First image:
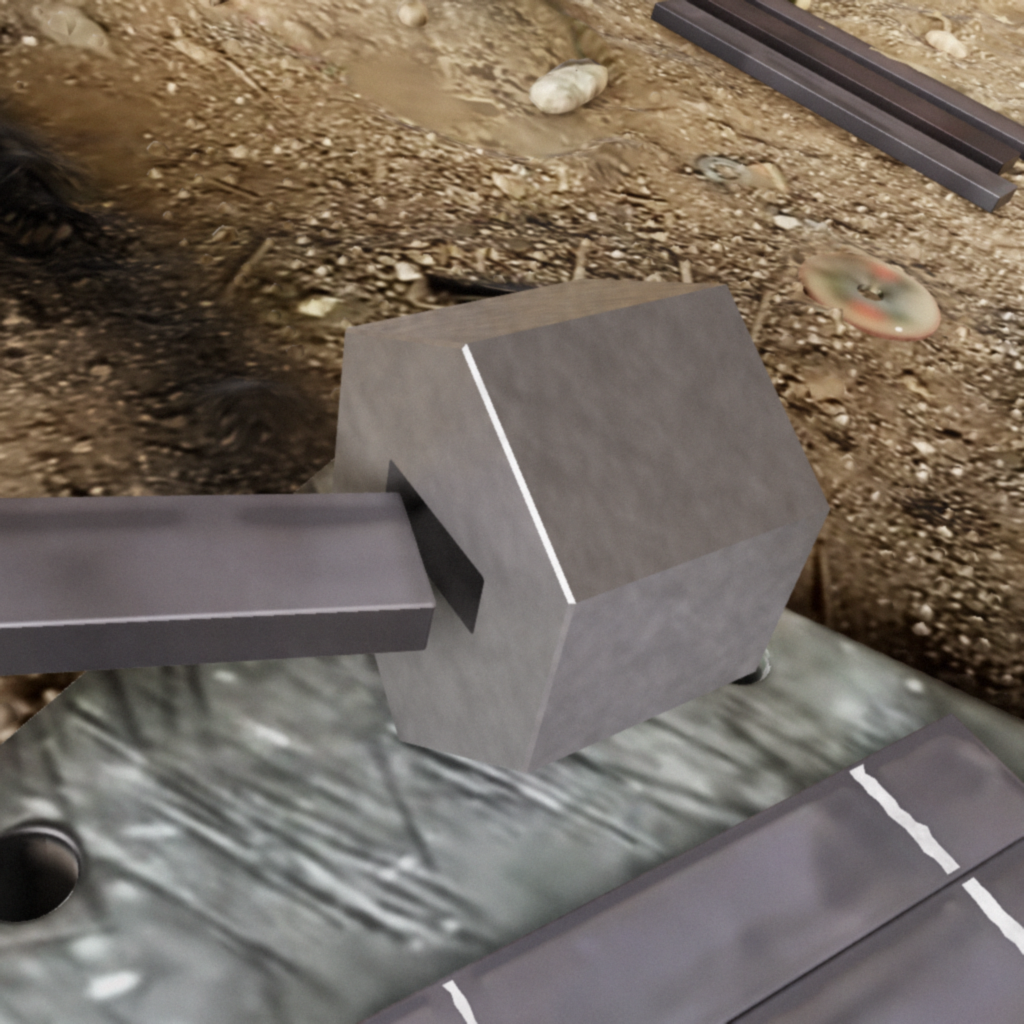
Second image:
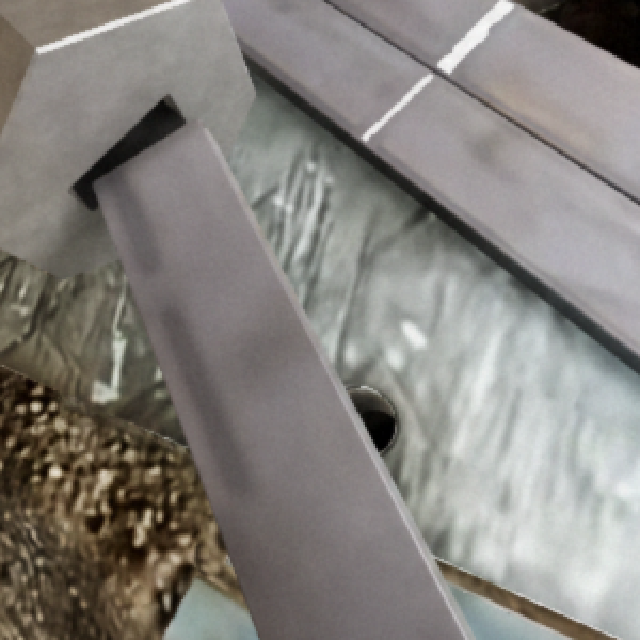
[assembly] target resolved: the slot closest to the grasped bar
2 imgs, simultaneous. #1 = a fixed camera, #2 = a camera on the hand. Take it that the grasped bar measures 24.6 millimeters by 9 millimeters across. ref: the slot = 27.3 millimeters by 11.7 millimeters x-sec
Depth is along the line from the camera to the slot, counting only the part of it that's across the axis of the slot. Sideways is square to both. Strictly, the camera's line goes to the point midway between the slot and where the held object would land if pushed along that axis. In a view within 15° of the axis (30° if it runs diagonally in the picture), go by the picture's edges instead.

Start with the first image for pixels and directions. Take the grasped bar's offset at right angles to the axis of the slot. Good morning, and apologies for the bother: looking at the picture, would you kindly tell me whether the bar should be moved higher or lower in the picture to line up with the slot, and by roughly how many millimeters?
Higher, by 2.5 mm
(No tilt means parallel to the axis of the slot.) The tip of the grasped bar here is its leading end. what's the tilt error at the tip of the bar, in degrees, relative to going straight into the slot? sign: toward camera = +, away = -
+8.7°
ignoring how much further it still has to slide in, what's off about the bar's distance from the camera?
it's too close
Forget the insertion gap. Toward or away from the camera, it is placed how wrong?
Too much toward the camera
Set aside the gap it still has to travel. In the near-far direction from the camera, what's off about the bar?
It's too near the camera.
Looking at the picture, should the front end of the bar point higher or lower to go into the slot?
higher
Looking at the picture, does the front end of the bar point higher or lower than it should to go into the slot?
lower
